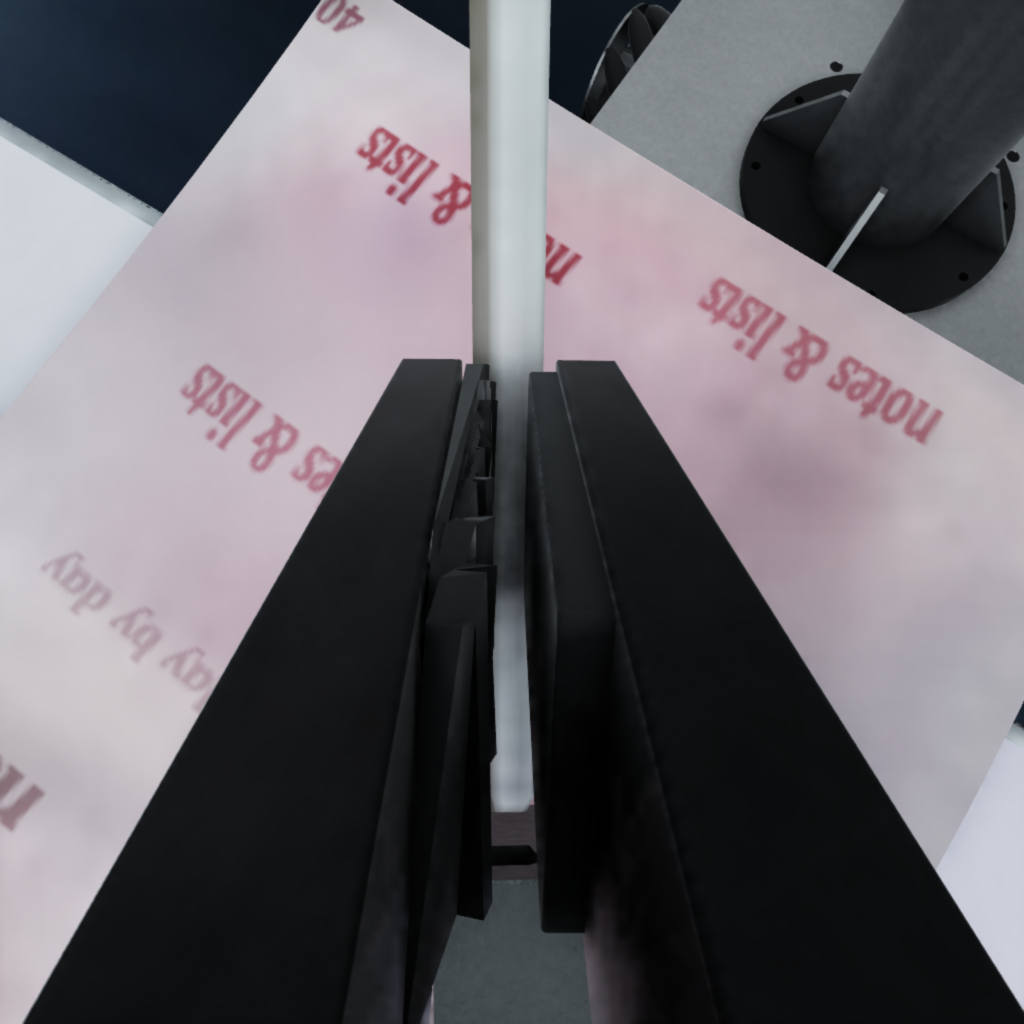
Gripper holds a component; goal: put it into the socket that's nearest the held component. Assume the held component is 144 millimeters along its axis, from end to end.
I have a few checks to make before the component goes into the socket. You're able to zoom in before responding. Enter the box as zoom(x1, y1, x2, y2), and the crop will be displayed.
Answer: zoom(340, 590, 740, 990)
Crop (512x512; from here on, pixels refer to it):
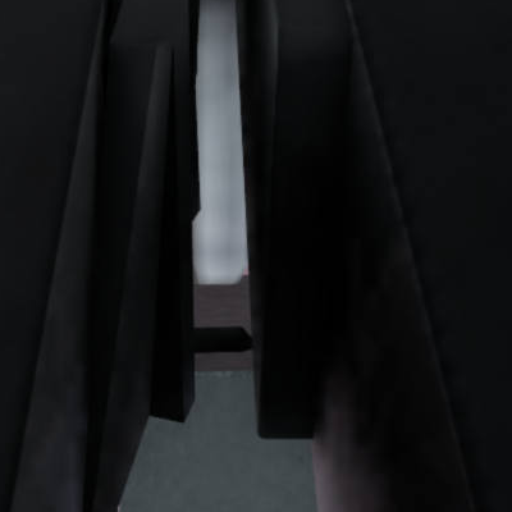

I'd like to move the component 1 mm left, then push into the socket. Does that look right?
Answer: No. Tilt the component's back end 3 degrees to the far side, pivoting on its leading end. Then make that move, and slide it straight in.

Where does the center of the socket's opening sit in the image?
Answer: (206, 339)

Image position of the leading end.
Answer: (212, 275)

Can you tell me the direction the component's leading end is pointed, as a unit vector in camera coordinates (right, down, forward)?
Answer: [-0.01, 0.99, 0.11]

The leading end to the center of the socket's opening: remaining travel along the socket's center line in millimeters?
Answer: 6 mm

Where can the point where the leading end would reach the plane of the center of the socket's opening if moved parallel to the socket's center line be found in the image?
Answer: (212, 338)

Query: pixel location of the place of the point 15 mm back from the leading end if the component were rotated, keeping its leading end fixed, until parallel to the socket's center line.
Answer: (210, 127)
